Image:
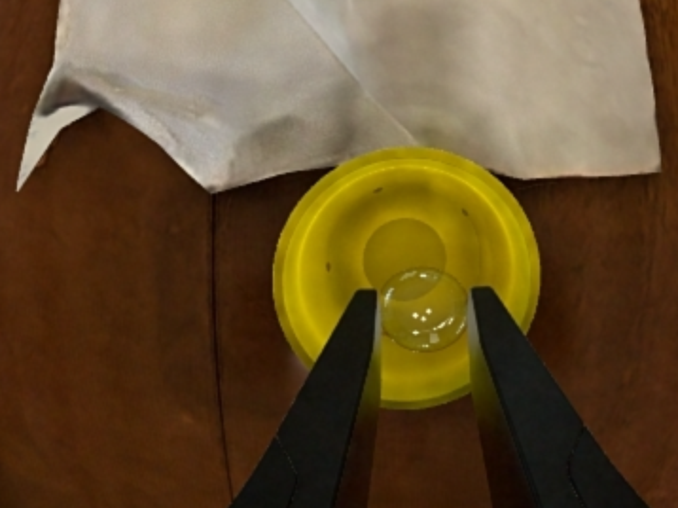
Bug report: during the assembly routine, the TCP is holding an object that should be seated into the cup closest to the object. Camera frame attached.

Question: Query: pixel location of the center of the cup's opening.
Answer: [407, 286]
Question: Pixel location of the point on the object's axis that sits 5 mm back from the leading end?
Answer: [425, 315]
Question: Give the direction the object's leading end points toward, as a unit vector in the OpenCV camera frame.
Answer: [-0.07, -0.21, 0.98]
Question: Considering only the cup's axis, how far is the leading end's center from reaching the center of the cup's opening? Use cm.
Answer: Can't tell exactly from nearly end-on: about 0 to 0.6 cm. A look from the side would help.
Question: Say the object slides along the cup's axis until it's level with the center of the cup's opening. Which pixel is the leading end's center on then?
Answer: [421, 300]
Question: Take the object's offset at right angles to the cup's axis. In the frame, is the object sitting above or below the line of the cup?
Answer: Below
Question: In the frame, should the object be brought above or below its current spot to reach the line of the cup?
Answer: Above
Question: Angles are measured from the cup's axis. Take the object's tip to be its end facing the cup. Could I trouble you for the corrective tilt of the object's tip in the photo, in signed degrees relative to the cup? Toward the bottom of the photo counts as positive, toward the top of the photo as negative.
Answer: +10°
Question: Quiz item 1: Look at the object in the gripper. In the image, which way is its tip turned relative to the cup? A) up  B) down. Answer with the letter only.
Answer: A
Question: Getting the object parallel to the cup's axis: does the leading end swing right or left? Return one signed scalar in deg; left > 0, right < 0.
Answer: -1
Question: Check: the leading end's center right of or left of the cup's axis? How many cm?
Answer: Right, 0.3 cm
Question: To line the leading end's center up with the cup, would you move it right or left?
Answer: Left
